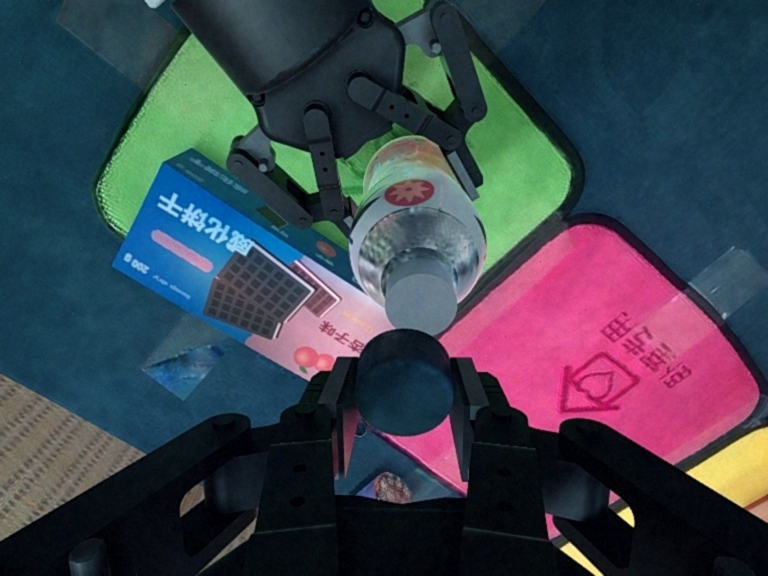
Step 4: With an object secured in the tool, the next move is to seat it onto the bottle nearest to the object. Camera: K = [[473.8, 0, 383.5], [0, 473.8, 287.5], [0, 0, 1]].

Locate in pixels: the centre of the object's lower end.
(404, 367)

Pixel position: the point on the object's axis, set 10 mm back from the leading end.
(403, 385)

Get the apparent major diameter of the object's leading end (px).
93

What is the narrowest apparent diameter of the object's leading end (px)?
77

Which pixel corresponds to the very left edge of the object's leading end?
(357, 368)

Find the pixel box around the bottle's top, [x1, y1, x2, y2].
[385, 273, 457, 337]

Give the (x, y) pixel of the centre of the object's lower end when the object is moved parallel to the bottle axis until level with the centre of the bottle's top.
(404, 333)

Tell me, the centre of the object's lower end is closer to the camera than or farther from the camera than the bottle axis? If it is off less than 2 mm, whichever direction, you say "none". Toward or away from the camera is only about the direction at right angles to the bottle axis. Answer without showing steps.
farther

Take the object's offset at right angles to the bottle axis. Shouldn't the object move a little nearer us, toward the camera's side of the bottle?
Yes

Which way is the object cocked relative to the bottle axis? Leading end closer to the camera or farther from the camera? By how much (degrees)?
0.4 deg closer
